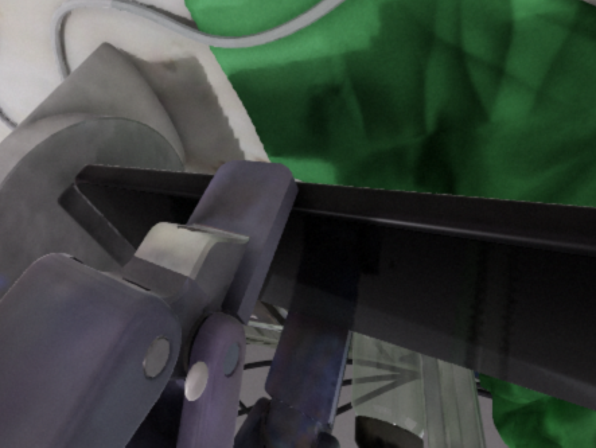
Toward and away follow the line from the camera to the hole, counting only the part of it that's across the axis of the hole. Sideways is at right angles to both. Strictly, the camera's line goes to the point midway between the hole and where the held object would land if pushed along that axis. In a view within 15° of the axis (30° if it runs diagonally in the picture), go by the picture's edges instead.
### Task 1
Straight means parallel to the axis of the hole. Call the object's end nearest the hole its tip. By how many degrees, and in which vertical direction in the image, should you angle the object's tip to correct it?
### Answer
8° up

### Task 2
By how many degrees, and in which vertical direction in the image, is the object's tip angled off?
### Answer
8° down

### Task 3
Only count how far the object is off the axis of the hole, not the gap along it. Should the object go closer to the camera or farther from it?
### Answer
Farther

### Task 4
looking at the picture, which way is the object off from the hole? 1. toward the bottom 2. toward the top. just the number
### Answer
2

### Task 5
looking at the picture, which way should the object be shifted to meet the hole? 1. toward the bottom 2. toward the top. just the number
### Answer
1

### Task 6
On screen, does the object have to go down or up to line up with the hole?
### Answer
Down
